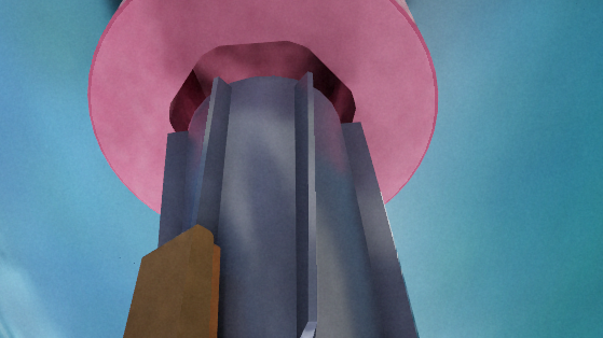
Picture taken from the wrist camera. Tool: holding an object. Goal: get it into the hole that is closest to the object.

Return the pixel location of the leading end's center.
[264, 137]

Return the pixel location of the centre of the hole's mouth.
[262, 123]

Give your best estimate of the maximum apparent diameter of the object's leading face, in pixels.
153

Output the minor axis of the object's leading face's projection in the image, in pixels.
111

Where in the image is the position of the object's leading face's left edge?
[187, 138]

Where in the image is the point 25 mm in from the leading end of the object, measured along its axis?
[271, 211]

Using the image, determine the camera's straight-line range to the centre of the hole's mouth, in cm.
15.1 cm

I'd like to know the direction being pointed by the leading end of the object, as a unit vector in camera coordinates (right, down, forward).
[-0.08, -0.69, 0.72]

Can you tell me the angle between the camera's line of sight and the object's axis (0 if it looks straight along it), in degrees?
43

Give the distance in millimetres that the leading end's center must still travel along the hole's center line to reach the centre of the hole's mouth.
7.5 mm

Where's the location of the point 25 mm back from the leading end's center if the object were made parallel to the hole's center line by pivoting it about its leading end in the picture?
[262, 200]

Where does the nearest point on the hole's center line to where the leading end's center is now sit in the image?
[262, 139]

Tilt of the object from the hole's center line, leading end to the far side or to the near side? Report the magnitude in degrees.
8 degrees to the near side

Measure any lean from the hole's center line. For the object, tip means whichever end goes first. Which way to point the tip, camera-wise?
Away from the camera.

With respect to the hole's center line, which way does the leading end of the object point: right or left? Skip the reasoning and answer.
left

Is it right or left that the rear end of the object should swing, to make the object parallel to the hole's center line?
left

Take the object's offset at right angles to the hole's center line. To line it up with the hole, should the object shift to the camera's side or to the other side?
the other side

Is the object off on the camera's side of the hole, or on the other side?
the camera's side

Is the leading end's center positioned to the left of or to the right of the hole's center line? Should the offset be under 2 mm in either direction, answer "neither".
neither

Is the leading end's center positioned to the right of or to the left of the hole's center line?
right
